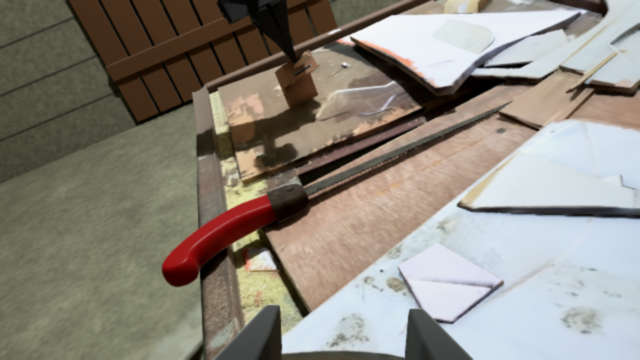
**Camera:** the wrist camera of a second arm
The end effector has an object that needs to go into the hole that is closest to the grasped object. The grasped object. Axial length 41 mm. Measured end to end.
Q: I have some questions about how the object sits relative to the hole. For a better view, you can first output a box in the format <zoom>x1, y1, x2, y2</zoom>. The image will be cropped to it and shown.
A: <zoom>240, 30, 340, 130</zoom>
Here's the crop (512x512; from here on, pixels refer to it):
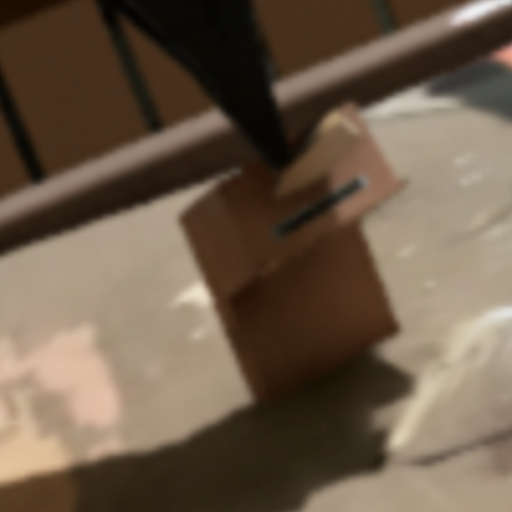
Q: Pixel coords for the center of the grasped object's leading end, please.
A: [307, 181]
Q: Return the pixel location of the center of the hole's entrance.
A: [319, 207]
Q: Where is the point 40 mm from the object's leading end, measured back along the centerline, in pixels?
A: [338, 116]
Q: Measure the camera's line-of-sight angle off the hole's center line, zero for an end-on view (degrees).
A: 19 deg
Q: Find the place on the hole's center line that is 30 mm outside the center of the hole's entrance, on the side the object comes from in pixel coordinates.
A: [352, 183]
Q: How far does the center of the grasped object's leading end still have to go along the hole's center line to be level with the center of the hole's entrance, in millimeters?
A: Unclear at this size: probably 0 to 33 mm. A closer look would settle it.
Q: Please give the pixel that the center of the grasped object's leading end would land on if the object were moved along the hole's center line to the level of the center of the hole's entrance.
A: [304, 183]
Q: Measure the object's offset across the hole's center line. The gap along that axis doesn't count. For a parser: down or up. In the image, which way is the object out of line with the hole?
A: up
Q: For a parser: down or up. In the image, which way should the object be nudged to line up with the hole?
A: down
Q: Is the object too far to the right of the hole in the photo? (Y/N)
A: N
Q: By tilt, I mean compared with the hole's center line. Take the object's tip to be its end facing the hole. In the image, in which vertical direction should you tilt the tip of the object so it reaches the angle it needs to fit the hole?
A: Up
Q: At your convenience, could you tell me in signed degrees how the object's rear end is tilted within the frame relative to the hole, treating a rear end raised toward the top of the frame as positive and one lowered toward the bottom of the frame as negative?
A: +11°
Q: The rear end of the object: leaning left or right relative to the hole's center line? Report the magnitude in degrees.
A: left, 4 deg
